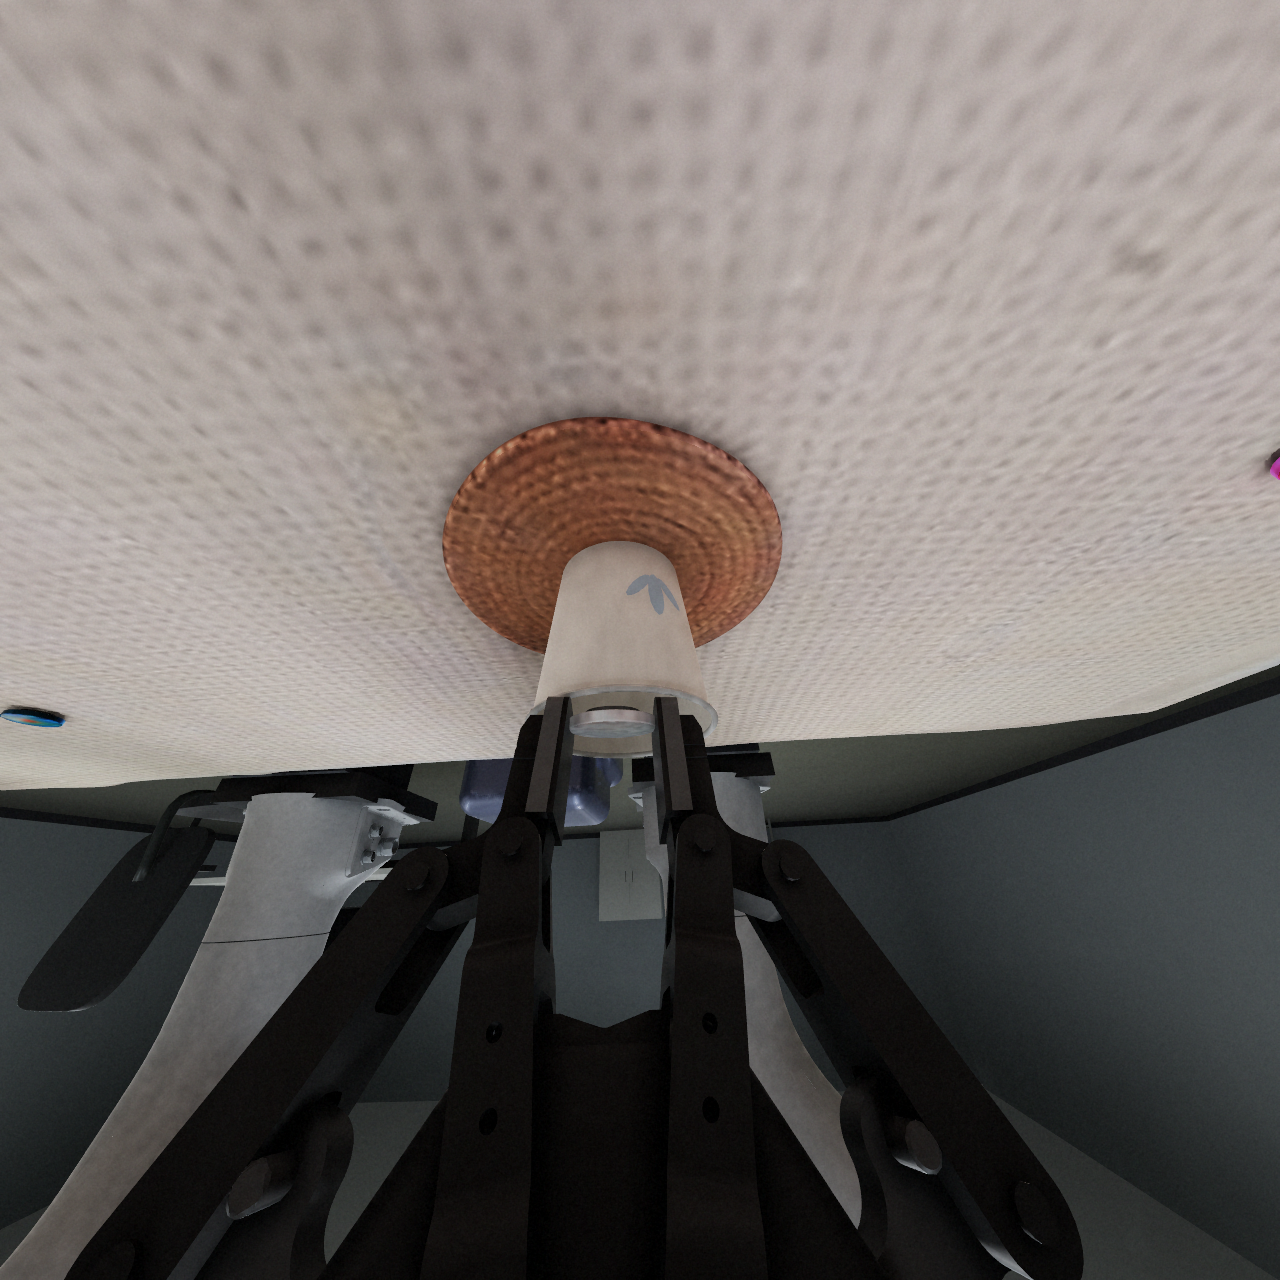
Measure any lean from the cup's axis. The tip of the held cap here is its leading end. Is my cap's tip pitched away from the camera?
No.

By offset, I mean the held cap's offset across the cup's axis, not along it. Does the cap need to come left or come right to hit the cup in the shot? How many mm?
Right, 3.4 mm

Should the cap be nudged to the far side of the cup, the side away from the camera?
Yes

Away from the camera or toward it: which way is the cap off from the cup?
toward

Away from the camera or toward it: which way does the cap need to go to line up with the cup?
away
